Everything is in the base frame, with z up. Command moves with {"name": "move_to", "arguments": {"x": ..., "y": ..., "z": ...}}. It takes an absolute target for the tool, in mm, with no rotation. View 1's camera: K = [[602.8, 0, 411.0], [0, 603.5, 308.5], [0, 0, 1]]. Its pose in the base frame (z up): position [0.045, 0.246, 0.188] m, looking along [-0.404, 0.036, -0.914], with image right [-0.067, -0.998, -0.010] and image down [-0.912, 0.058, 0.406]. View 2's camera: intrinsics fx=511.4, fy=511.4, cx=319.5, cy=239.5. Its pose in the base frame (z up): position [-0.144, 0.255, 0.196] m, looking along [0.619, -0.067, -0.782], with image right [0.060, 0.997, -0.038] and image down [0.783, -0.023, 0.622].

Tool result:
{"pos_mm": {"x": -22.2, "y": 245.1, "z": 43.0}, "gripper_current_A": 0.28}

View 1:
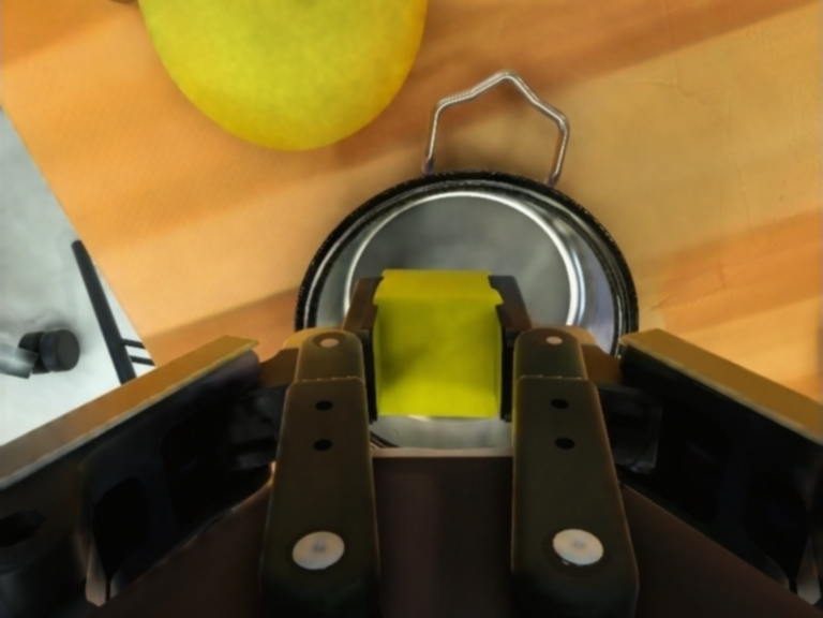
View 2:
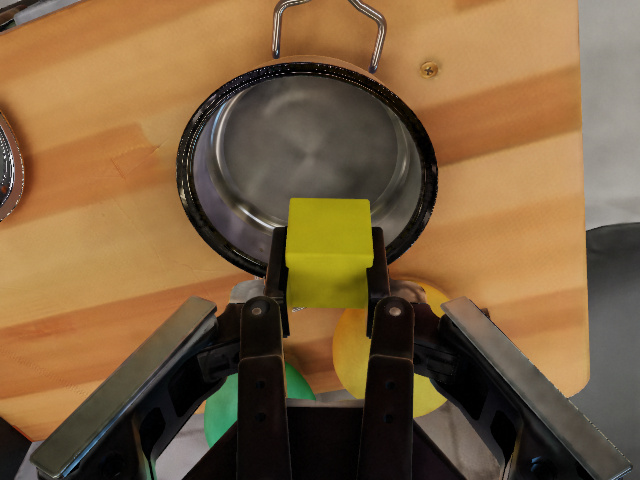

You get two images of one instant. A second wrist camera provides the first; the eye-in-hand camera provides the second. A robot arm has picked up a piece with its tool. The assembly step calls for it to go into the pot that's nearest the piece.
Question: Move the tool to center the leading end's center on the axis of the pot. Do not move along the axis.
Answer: {"name": "move_to", "arguments": {"x": -33.1, "y": 236.7, "z": 43.0}}

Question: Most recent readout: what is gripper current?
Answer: 0.28 A
